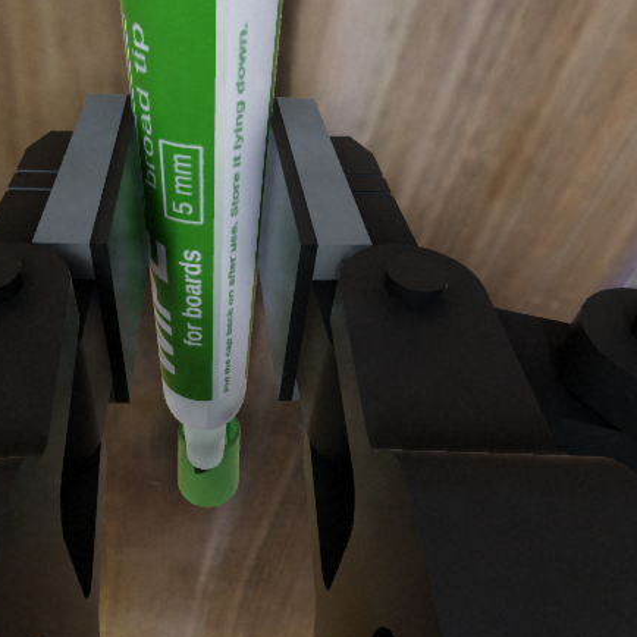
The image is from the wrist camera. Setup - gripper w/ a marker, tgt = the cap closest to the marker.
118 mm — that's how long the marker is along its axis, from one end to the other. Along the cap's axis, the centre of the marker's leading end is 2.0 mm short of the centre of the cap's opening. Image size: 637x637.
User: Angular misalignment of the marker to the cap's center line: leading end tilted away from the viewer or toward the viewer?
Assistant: Away
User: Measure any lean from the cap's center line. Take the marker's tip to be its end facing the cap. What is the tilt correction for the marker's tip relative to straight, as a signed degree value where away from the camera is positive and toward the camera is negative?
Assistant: -3°
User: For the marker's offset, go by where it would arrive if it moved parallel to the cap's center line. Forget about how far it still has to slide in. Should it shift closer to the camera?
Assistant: No
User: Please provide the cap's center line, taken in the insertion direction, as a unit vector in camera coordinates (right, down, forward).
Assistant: [-0.04, 0.72, 0.69]
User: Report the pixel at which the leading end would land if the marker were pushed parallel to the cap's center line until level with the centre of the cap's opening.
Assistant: [201, 476]
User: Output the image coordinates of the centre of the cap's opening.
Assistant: [209, 427]
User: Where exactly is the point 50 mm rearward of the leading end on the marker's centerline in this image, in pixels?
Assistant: [199, 313]
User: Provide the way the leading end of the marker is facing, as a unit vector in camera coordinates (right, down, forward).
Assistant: [-0.04, 0.69, 0.72]
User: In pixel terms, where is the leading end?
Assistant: [201, 471]
